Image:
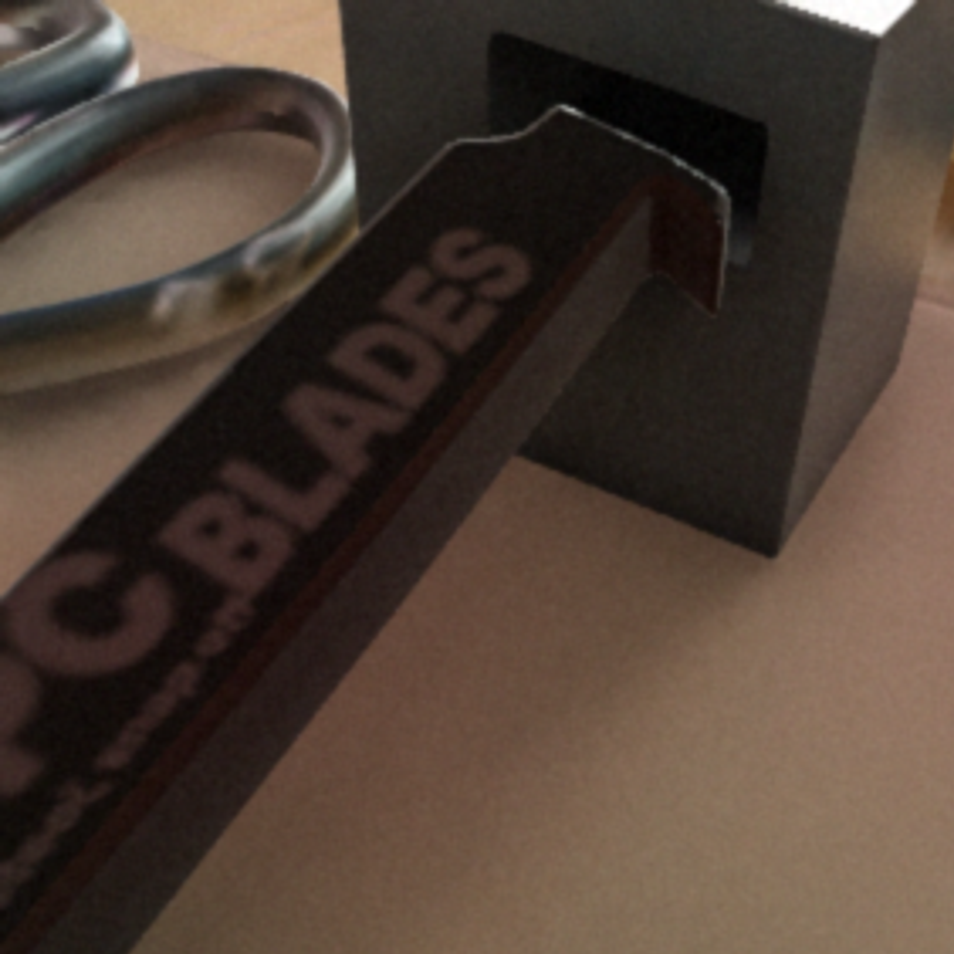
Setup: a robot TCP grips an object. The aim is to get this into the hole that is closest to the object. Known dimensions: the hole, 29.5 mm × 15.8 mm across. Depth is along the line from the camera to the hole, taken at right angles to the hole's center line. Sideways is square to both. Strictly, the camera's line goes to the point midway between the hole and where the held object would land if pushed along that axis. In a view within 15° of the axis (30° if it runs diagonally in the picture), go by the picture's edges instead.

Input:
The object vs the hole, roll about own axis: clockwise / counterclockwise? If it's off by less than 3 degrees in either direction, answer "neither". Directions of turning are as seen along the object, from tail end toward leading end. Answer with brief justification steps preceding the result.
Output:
Across its leading end, its midline runs from [558, 147] to [702, 205]
Matched to the hole, that would run from [558, 150] to [702, 202]
So it's rolled about 2° clockwise
Answer: neither
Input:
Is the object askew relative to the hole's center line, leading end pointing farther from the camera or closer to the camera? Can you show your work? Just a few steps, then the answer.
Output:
If it were straight, the object would be seen about 39° from end-on
It's seen about 48° from end-on
Its tail end leans 48 - 39 = 9° farther from the camera, so its leading end points closer to the camera
Answer: closer
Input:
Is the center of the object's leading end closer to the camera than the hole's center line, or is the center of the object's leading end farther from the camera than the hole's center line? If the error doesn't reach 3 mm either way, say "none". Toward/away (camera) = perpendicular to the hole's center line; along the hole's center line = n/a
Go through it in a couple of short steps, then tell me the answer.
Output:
Leading end at [629, 176], hole at [622, 149]
Gap along the axis ≈ 3.9 mm
Pushed straight in, it lands at [648, 159]
Its miss has a component of 13.9 px closer to the camera
Scale that way ≈ 8.09 px/mm
Offset = 13.9 / 8.09 = 1.7 mm
Answer: none
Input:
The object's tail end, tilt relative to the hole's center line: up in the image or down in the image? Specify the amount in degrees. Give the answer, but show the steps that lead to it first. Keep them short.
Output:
Leading end at [629, 176]
50 mm back along its center line: [297, 573]
If it were straight, that would be at [273, 485]
The difference has a component of 85.8 px down in the image
At about 15.0 px/mm, that's 85.8 / 15.0 = 5.7 mm
Its tail end leans asin(5.7 / 50) = 7° that way, so its leading end points up in the image
Answer: down, 7 degrees
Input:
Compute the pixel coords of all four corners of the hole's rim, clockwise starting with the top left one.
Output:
[487, 25], [770, 124], [749, 268], [489, 172]
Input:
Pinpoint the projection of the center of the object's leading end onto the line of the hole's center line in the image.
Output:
[602, 165]
